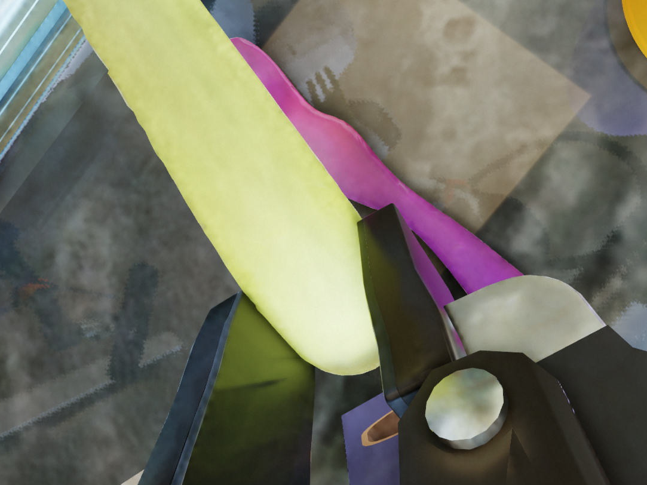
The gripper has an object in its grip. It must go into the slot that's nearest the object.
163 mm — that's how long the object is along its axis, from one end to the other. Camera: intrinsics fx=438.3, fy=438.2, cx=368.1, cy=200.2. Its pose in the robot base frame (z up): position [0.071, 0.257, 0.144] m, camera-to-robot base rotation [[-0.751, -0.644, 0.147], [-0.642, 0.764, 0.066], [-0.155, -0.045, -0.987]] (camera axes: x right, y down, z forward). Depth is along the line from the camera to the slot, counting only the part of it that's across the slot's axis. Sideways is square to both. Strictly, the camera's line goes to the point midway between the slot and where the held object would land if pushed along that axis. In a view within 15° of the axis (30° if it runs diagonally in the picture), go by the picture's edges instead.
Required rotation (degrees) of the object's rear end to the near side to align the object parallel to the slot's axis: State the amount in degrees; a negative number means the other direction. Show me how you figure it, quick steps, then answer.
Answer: Leading end at (380, 362)
50 mm back along its center line: (211, 130)
If it were straight, that would be at (211, 131)
The difference has a component of 0.6 px to the far side
At about 0.56 px/mm, that's 0.6 / 0.56 = 1.1 mm
Its rear end leans asin(1.1 / 50) = 1° that way, so its leading end points to the near side
Final answer: 1
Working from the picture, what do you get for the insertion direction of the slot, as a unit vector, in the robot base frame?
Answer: [-0.81, 0.32, -0.49]
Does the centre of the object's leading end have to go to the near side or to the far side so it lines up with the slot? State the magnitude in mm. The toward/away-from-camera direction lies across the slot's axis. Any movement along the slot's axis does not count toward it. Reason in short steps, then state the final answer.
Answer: Leading end at (380, 362), slot at (417, 409)
Gap along the axis ≈ 18.3 mm
Pushed straight in, it lands at (423, 422)
Its miss has a component of 14.1 px to the near side
Scale that way ≈ 3.99 px/mm
Offset = 14.1 / 3.99 = 3.5 mm
Final answer: 3.5 mm to the far side
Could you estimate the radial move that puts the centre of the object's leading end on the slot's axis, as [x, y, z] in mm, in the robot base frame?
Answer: [1.8, 0.0, -3.1]
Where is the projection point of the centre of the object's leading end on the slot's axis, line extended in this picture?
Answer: (375, 351)
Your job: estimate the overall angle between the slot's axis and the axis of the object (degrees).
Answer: 1
